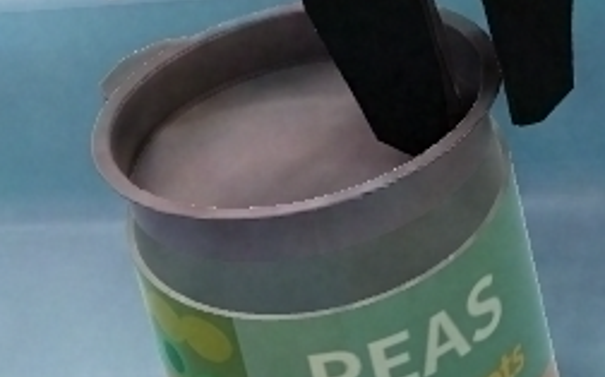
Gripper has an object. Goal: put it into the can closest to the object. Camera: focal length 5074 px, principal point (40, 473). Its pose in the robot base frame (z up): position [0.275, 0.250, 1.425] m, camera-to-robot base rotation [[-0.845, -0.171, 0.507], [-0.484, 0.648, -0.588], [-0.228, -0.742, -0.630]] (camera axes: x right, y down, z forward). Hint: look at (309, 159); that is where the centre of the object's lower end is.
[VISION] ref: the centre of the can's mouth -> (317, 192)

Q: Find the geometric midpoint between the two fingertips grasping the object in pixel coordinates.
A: (479, 85)

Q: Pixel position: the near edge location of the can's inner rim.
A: (345, 306)

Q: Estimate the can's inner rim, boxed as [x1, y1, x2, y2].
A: [133, 77, 503, 314]

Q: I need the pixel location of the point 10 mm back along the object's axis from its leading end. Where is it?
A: (295, 105)

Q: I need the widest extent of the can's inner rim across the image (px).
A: 377 px

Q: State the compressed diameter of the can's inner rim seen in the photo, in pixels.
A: 226 px

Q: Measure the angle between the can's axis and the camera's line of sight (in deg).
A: 53 deg

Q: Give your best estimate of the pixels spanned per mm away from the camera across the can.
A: 3.7

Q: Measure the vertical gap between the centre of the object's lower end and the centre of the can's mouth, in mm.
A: 8 mm

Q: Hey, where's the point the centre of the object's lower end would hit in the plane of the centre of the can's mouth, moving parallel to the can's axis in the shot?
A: (318, 196)

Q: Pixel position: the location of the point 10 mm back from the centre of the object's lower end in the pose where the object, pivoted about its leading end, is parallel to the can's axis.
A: (296, 109)

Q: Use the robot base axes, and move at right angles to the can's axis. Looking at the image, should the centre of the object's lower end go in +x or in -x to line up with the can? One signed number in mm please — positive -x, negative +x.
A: -1

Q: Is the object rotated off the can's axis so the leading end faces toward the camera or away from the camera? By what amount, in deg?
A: Toward, 7 deg

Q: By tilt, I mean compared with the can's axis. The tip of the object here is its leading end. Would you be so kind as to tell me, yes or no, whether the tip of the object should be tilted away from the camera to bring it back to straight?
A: Yes

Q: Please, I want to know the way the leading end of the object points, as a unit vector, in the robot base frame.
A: [-0.07, 0.10, -0.99]

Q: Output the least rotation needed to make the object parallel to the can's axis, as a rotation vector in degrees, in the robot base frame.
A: [-6, -4, 0]

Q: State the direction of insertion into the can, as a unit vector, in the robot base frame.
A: [0.00, 0.00, -1.00]
